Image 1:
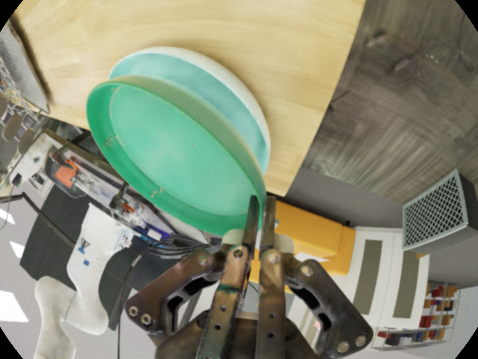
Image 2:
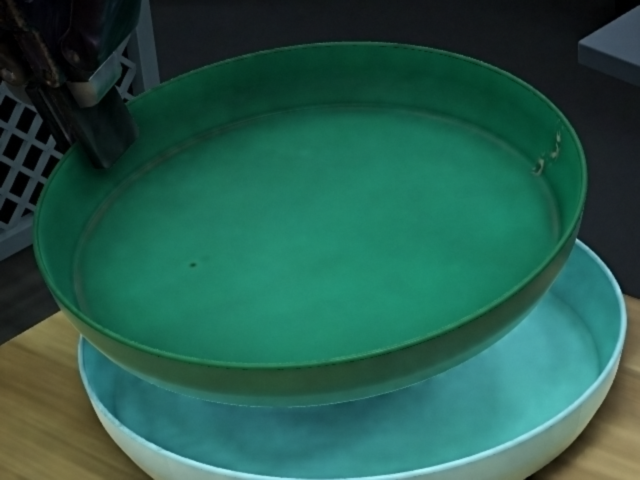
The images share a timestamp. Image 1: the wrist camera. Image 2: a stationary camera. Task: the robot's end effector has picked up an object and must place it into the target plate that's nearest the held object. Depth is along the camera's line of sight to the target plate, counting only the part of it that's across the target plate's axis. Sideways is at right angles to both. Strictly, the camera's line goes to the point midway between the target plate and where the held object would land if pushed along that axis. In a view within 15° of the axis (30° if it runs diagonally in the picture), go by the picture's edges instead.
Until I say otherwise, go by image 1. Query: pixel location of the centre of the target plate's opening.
(176, 137)
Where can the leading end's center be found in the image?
(175, 160)
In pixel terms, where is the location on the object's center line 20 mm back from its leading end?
(162, 177)
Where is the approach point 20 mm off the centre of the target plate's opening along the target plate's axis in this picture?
(166, 153)
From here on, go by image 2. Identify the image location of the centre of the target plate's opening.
(350, 318)
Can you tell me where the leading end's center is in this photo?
(315, 244)
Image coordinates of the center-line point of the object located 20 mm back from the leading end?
(308, 196)
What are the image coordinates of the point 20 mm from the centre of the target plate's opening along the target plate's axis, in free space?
(345, 267)
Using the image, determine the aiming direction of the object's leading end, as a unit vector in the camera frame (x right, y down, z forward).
[0.12, 0.80, 0.58]
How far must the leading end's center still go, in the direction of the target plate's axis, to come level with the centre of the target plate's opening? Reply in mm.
24.2 mm
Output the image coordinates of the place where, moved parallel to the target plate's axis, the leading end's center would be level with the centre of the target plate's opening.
(321, 306)
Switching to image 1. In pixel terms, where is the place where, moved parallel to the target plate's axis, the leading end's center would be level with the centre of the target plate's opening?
(188, 141)
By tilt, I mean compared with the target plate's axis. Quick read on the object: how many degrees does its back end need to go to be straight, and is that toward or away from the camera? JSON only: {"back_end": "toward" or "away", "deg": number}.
{"back_end": "away", "deg": 3.6}
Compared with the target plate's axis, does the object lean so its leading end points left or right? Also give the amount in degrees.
Right, 5.8°
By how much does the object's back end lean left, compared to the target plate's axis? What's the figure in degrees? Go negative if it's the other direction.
5.8
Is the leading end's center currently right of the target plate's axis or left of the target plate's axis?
Right
